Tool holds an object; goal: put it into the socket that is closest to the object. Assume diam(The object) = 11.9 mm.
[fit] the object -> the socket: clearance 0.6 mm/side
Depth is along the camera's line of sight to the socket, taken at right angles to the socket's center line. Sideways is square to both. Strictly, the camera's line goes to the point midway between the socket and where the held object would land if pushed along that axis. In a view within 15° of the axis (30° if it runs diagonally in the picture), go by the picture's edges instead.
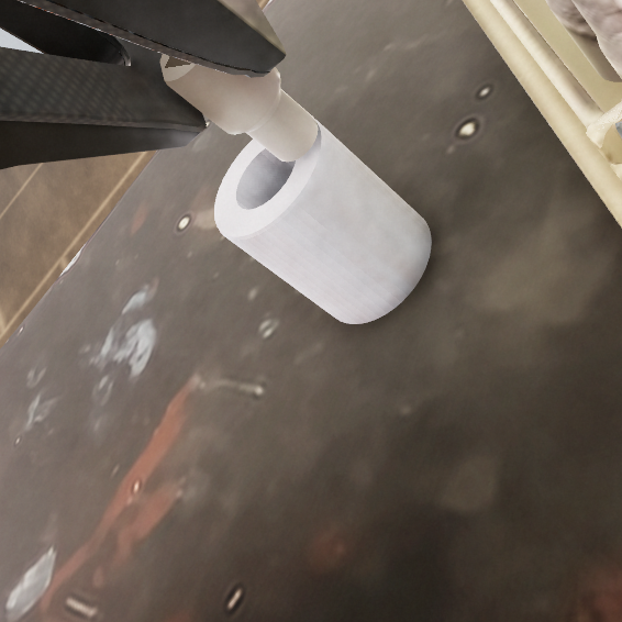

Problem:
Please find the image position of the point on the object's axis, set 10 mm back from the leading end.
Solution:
(256, 105)

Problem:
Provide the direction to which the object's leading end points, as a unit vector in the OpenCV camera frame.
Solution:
[0.66, 0.41, 0.63]

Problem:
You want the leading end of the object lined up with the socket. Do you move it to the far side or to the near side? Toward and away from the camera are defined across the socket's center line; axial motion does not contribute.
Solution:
far side

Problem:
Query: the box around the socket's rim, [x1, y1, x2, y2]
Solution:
[236, 140, 296, 209]

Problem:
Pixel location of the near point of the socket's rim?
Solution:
(280, 189)

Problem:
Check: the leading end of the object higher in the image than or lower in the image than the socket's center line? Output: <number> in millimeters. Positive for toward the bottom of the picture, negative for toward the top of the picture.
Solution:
-7.5

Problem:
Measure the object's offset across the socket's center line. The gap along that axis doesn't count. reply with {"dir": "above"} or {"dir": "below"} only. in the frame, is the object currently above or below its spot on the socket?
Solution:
{"dir": "above"}

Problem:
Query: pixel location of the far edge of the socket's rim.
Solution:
(251, 161)

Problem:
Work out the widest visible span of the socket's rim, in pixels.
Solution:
82

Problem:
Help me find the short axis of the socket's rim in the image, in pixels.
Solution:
40

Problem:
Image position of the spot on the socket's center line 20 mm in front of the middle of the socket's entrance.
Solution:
(174, 100)

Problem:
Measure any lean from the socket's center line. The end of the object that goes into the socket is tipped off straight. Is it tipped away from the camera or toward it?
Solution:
away

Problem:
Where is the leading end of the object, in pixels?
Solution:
(298, 140)

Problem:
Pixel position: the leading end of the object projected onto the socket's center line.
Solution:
(263, 173)

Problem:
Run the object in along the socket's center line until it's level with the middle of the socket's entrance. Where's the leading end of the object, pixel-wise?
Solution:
(300, 141)

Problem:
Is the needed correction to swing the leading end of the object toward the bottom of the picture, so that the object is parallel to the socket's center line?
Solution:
yes

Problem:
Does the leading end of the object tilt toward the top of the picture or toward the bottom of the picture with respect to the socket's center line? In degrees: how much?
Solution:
1.6 deg up

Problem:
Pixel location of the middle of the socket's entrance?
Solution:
(265, 174)
